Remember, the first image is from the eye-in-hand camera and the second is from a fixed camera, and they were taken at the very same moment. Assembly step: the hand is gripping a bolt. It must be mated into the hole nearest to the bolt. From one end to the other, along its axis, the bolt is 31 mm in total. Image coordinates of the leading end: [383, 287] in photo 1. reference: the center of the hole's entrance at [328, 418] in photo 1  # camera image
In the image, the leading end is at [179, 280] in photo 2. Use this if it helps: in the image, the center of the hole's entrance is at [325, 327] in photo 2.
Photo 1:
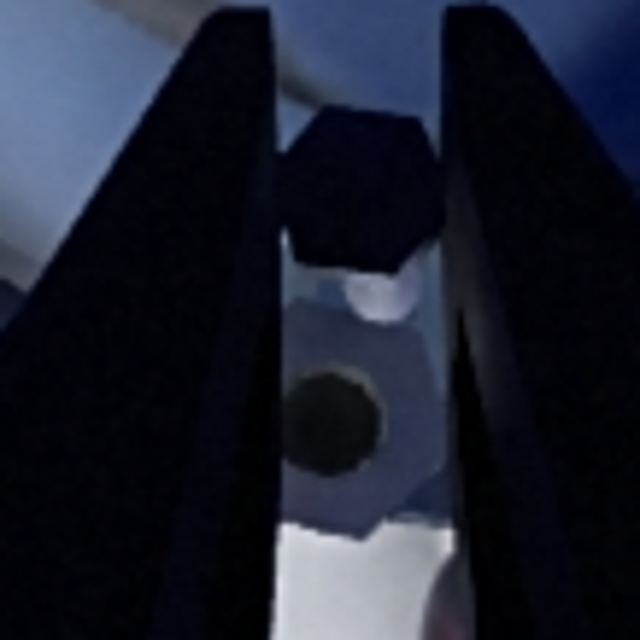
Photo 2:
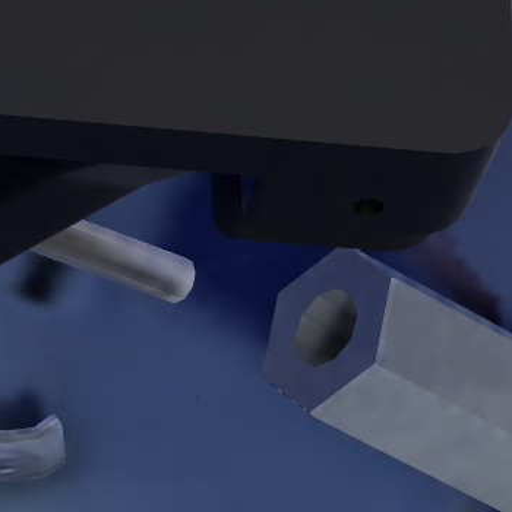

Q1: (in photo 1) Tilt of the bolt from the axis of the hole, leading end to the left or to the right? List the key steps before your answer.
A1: Leading end at [383, 287]
30 mm back along its center line: [359, 193]
If it were straight, that would be at [397, 237]
The difference has a component of 36.5 px to the left
At about 19.56 px/mm, that's 36.5 / 19.56 = 1.9 mm
Its back end leans asin(1.9 / 30) = 4° that way, so its leading end points to the right
Answer: Right
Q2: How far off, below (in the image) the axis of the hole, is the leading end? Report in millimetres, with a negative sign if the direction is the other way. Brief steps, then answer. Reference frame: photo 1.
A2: Leading end at [383, 287], hole at [328, 418]
Gap along the axis ≈ 12.6 mm
Pushed straight in, it lands at [379, 303]
Its miss has a component of 115.2 px toward the top of the picture
Scale that way ≈ 13.79 px/mm
Offset = 115.2 / 13.79 = 8.4 mm
Answer: -8.4
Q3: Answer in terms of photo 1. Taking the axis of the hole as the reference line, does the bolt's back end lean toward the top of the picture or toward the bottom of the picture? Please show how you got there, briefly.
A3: Leading end at [383, 287]
30 mm back along its center line: [359, 193]
If it were straight, that would be at [397, 237]
The difference has a component of 44.9 px toward the top of the picture
At about 18.87 px/mm, that's 44.9 / 18.87 = 2.4 mm
Its back end leans asin(2.4 / 30) = 5° that way, so its leading end points toward the bottom of the picture
Answer: Up
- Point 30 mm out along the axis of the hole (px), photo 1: [326, 405]
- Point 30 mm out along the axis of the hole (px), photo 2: [118, 218]
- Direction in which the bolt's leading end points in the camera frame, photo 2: [0.71, 0.26, 0.65]
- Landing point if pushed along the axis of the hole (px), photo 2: [264, 324]
